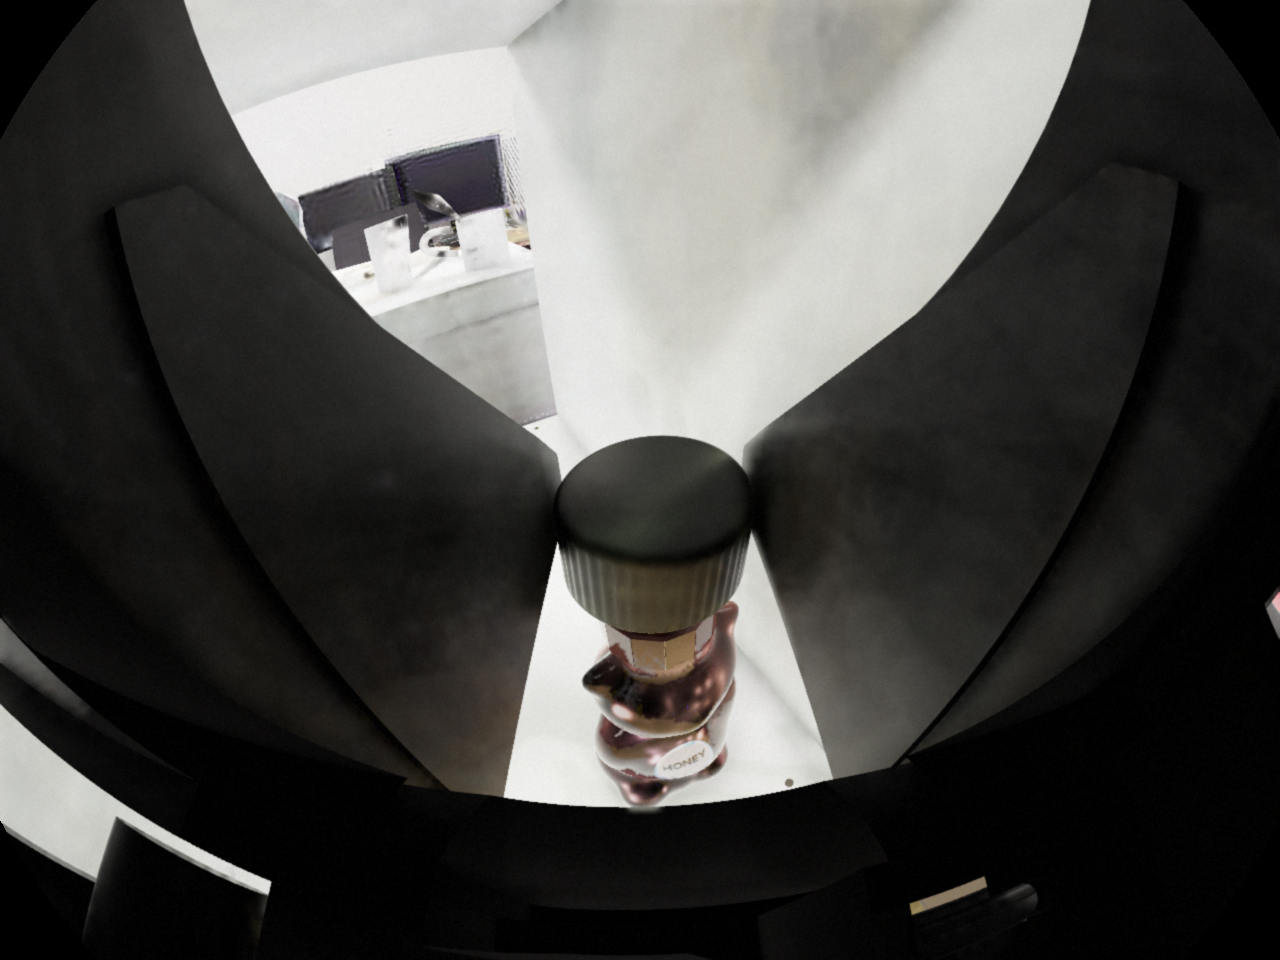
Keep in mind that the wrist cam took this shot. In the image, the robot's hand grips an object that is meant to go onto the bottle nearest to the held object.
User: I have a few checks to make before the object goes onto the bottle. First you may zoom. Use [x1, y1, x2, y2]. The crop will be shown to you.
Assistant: [460, 420, 860, 820]
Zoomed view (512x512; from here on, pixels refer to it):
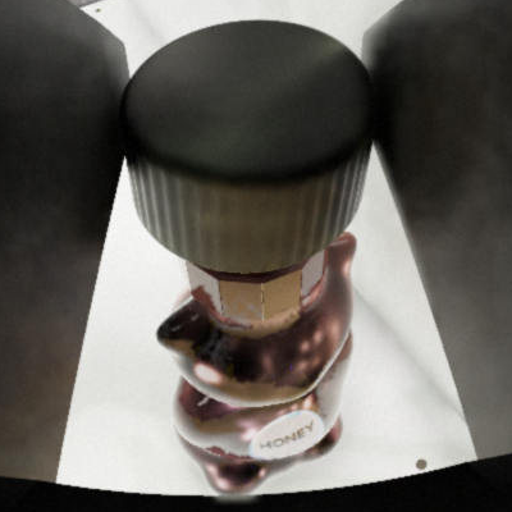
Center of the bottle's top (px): [250, 218]
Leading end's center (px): [248, 175]
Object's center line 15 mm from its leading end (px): [246, 110]
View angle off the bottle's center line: 38 degrees
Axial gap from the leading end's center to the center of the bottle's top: 31 mm
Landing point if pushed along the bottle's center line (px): [253, 276]
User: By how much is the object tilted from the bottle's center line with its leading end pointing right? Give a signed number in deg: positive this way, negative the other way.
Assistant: -1
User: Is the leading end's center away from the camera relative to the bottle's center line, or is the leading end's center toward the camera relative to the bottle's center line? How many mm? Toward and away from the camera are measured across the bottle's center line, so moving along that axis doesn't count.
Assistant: 15 mm toward
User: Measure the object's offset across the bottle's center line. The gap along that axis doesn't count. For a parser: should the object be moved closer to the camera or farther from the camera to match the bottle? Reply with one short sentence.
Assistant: It should be moved farther from the camera.
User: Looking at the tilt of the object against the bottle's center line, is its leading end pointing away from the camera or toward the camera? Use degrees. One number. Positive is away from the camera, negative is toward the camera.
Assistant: 1
